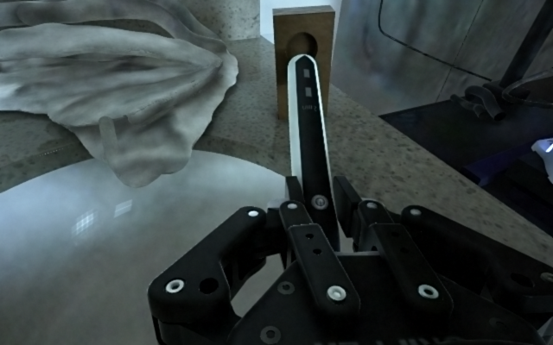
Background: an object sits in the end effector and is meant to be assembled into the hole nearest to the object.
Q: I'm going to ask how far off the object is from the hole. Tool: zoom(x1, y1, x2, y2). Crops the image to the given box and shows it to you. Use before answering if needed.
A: zoom(240, 0, 400, 160)
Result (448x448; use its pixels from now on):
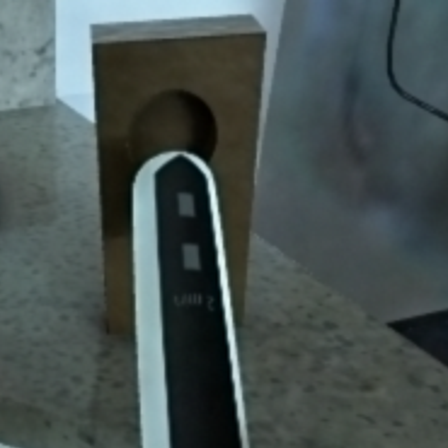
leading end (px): [172, 182]
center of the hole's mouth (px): [172, 139]
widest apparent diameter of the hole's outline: 97 px
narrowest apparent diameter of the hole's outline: 89 px
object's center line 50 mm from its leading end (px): [185, 316]
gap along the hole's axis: 19 mm
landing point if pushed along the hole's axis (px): [166, 159]
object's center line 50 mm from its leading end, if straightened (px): [192, 259]
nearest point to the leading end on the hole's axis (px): [178, 161]
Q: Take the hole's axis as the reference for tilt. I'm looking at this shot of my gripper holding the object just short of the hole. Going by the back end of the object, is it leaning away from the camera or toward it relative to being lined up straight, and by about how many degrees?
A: Away from the camera, 19.5°
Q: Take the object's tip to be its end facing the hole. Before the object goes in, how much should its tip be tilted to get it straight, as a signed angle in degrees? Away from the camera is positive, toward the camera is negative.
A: +19.5°
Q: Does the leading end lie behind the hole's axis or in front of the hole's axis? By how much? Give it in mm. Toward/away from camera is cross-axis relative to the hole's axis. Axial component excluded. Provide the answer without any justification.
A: behind, 5 mm
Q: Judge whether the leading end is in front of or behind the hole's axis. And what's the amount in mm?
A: behind, 5 mm
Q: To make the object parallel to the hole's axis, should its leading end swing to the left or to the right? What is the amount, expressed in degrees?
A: left, 6.4°
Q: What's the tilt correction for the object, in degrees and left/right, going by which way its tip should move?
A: 6.4° left
